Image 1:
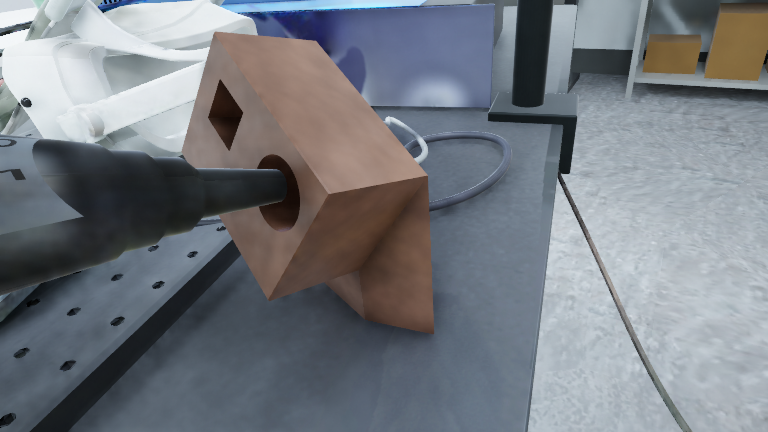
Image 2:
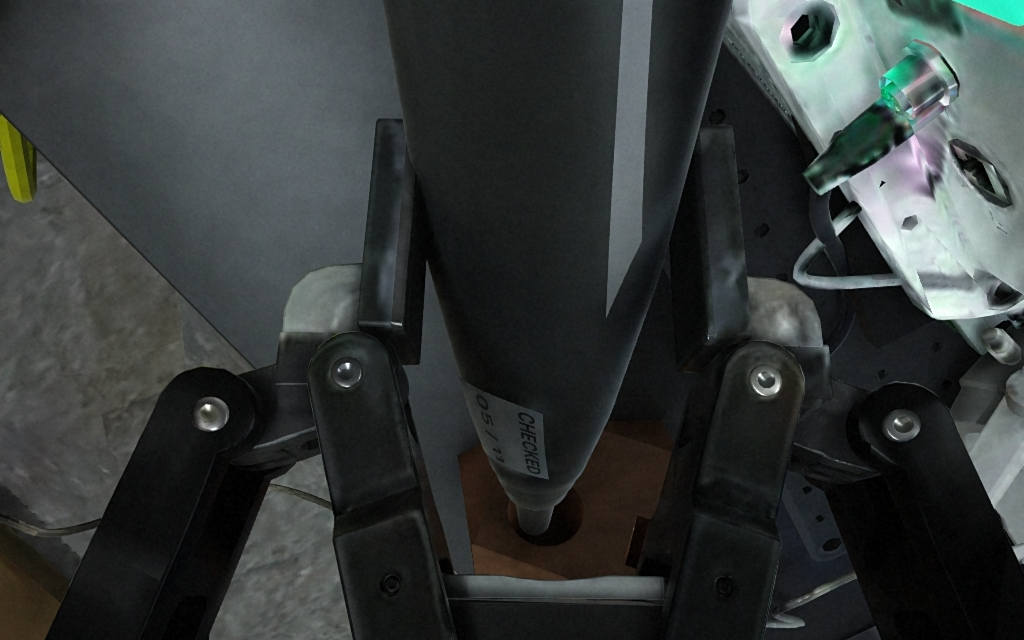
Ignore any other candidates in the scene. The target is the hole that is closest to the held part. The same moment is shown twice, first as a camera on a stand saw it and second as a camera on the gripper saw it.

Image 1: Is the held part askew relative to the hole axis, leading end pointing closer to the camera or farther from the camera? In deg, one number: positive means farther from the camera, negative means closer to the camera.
1.3
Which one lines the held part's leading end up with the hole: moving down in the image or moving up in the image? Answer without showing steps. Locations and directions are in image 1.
down
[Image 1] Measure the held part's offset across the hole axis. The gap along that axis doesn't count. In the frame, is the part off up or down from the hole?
up
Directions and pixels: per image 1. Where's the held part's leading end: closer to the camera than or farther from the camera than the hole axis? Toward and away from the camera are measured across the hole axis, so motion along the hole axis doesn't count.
closer
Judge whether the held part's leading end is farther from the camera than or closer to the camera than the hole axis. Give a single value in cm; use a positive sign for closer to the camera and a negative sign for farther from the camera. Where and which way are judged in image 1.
0.6
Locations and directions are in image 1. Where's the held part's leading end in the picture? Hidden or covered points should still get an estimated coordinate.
(277, 185)
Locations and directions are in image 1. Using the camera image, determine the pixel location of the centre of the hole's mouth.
(276, 193)
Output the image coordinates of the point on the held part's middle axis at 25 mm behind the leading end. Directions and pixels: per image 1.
(200, 193)
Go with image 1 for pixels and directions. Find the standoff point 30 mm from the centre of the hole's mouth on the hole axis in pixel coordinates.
(185, 209)
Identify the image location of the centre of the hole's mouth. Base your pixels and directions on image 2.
(545, 510)
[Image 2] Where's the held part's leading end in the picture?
(534, 520)
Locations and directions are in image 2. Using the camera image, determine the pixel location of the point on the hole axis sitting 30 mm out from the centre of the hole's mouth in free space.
(547, 463)
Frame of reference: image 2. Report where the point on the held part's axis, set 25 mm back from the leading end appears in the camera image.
(535, 486)
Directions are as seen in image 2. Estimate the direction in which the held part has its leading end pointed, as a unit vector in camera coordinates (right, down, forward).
[0.01, 0.62, 0.79]
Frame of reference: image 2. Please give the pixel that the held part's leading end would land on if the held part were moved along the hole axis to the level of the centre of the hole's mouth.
(534, 524)
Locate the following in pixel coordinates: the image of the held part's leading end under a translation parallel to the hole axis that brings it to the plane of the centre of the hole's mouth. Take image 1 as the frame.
(285, 184)
